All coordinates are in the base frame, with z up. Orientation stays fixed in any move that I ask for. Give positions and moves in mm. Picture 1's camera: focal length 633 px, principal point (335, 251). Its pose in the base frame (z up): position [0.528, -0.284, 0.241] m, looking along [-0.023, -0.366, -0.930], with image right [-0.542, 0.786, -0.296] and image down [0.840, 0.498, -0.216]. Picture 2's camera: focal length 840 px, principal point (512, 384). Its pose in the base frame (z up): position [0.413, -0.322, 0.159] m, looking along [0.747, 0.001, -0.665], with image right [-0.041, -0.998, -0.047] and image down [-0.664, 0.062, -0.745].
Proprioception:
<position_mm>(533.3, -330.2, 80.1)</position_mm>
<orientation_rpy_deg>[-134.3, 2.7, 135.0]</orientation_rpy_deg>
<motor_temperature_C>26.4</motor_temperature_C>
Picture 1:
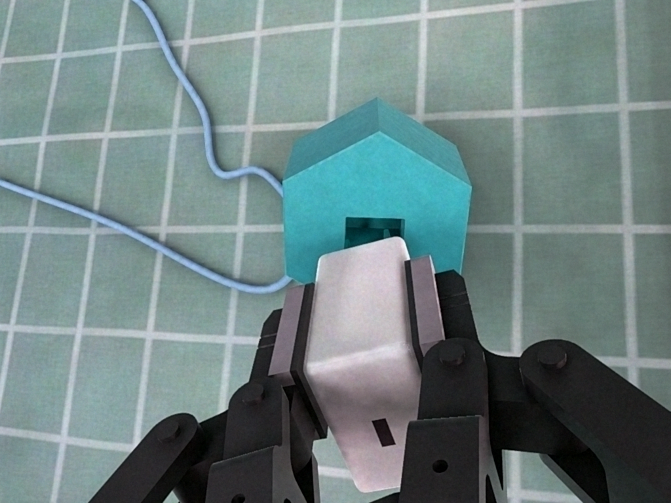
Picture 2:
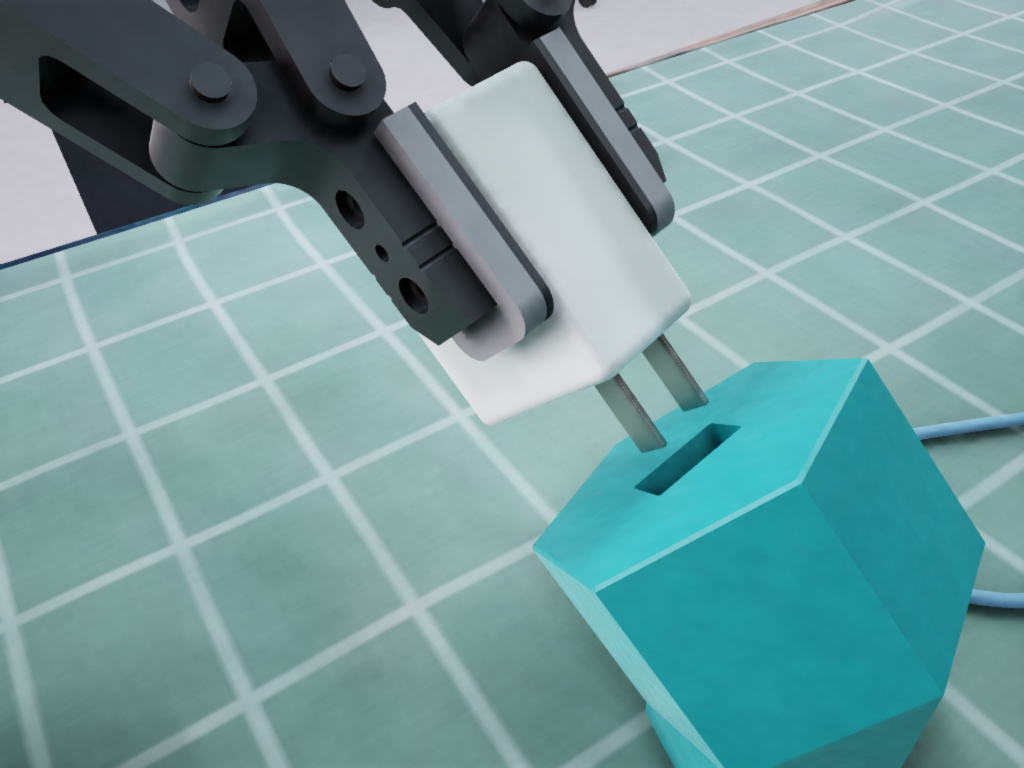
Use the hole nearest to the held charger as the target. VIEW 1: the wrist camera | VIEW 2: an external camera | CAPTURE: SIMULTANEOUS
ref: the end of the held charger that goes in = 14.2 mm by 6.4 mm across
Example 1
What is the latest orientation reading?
[-134.3, 2.7, 135.0]
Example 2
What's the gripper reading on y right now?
-330.2 mm
